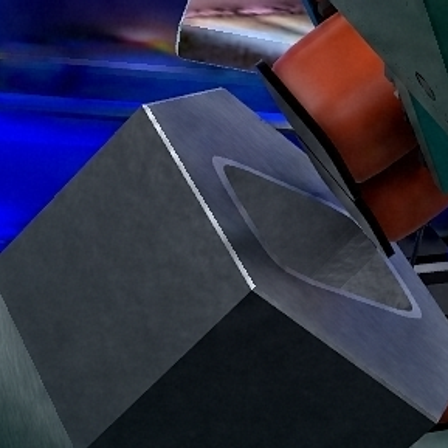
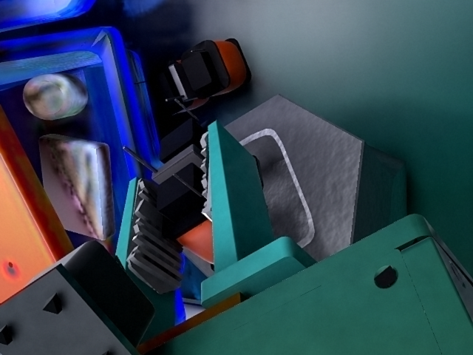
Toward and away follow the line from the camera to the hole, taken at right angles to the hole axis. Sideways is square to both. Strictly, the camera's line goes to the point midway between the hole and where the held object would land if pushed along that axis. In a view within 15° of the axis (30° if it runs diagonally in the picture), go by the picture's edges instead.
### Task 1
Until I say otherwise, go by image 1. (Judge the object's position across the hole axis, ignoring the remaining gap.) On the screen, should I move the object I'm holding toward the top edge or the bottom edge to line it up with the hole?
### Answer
bottom
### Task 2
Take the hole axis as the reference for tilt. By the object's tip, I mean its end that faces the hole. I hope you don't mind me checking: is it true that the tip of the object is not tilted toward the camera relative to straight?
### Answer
No
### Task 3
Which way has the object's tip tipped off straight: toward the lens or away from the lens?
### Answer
Toward the lens, by 19.8°.
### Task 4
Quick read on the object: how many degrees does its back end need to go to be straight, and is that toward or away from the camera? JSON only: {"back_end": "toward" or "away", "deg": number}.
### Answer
{"back_end": "toward", "deg": 19.8}
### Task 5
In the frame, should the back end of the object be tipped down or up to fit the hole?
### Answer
up
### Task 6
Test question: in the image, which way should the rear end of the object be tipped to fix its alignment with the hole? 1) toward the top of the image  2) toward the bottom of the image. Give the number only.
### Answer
1
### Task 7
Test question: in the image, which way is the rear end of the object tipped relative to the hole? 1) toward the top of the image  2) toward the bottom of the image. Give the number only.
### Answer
2
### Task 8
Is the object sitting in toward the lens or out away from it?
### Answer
in
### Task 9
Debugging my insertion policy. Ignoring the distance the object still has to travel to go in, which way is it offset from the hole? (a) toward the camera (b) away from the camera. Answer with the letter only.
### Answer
a
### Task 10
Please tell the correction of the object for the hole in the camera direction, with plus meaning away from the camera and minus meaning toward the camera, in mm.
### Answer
+2.2 mm
